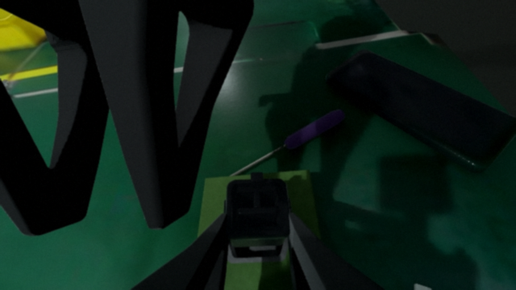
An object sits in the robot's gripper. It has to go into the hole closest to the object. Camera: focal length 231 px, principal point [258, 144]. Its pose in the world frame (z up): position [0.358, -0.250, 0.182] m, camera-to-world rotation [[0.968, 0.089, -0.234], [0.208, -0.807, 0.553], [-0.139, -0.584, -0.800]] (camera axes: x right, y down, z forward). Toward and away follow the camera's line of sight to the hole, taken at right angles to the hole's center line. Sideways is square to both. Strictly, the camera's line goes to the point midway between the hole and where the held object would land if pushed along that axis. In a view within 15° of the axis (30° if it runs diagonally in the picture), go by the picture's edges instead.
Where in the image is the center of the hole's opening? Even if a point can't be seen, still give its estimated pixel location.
[256, 232]

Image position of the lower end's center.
[256, 221]

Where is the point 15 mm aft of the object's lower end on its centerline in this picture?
[257, 211]

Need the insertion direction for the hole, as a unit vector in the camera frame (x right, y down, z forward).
[0.14, 0.58, 0.80]

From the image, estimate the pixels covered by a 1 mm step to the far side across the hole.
1.6

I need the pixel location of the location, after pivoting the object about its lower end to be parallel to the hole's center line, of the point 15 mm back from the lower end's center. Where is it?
[252, 212]

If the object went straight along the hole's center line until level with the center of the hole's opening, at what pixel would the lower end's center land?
[261, 232]

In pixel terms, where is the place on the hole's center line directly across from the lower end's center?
[250, 221]

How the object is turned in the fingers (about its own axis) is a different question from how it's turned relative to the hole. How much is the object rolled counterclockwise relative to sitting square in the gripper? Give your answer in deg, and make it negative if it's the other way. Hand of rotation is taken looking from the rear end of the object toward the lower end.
2

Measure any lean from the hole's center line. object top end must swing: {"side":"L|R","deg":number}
{"side":"L","deg":9}

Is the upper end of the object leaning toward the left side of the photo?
No

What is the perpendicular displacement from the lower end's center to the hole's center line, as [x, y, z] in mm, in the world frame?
[-3.6, -0.4, 0.0]

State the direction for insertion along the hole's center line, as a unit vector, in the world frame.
[0.00, 0.00, -1.00]

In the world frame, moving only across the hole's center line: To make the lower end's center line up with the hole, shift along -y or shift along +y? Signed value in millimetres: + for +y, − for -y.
-0.4

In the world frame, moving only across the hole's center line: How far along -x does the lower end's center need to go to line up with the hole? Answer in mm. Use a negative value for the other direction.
3.6
